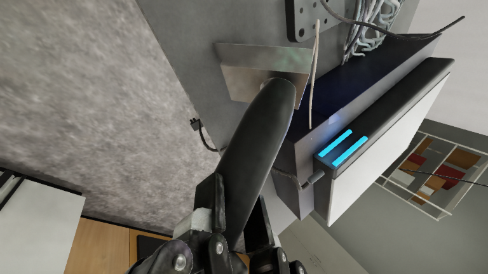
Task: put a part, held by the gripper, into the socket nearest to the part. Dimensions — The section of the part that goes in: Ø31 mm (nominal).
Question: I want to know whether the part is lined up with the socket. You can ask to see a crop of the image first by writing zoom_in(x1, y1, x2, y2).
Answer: zoom_in(150, 30, 360, 240)
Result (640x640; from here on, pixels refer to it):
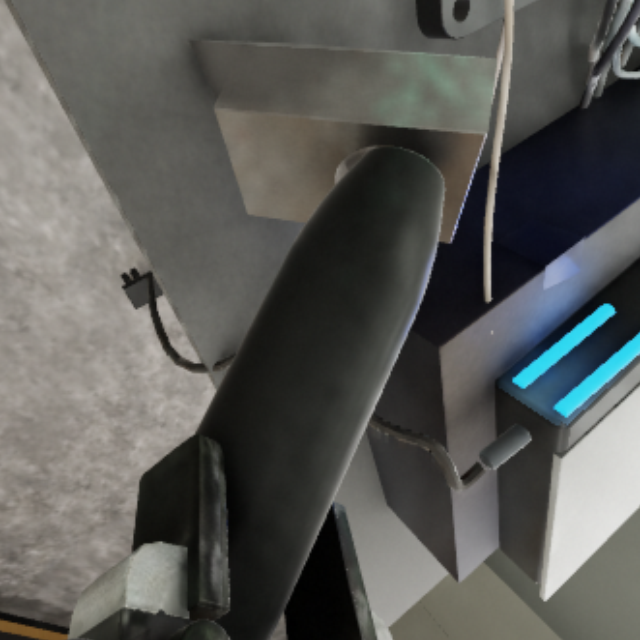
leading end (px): [403, 172]
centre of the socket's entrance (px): [387, 186]
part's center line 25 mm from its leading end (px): [368, 247]
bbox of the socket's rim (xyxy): [335, 145, 442, 219]
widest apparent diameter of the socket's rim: 108 px
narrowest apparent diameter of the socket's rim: 74 px
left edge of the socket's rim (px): [335, 177]
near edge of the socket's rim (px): [395, 146]
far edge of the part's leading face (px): [400, 194]
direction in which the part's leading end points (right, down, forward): [0.44, -0.89, 0.15]
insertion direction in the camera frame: [0.26, -0.89, 0.37]
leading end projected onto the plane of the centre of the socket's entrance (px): [406, 159]
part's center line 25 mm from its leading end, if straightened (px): [388, 243]
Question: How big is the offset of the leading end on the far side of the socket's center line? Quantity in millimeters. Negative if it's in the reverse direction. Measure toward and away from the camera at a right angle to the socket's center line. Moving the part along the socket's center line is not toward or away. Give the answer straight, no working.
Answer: -12.3
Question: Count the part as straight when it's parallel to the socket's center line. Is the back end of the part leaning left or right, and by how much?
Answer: Left, 12°
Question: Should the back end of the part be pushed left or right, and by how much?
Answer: Right, 12°
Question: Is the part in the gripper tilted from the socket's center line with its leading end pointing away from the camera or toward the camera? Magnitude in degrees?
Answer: toward, 12 degrees
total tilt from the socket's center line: 17 degrees
